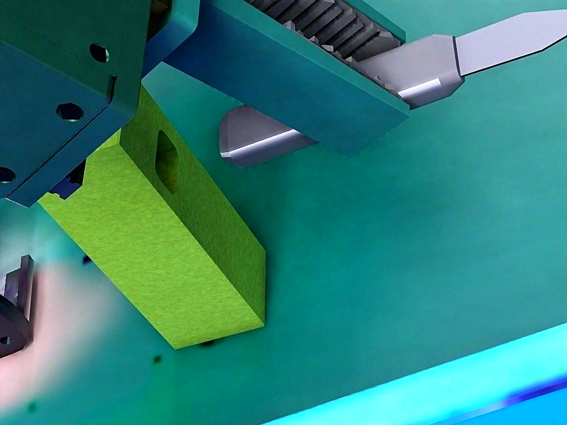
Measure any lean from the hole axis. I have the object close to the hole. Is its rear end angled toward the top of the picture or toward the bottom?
Top
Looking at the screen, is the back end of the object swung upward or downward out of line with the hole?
upward
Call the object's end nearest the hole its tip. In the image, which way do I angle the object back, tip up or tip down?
Tip up
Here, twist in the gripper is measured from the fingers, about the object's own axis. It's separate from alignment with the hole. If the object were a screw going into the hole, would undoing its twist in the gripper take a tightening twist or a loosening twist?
It would take a tightening twist of 7.1 degrees.
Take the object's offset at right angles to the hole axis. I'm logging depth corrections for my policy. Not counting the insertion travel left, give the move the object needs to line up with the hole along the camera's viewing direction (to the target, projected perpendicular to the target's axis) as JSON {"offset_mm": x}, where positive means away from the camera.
{"offset_mm": 4}
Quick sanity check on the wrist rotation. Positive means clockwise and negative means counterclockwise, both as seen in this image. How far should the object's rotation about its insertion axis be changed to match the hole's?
10.3°
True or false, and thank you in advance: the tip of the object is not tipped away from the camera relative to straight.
False
